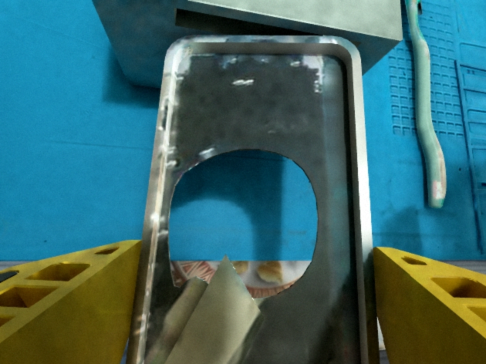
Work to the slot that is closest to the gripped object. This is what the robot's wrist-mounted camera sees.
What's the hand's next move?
Tilt the gripped object's back end 4° away from the viewer, pivoting on its leading end. Twist it 14° clockwise, as seen from its back end. Move the gripped object 3.7 mm to the right. Then slide it straight in.
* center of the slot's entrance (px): [270, 34]
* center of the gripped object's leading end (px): [262, 42]
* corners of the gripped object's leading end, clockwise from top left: [181, 34], [345, 35], [339, 49], [186, 48]
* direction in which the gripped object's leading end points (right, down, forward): [0.04, -0.97, 0.23]
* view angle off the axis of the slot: 51°
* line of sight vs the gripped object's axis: 49°
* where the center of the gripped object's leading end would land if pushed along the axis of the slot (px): [262, 33]
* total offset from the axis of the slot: 3.7 mm
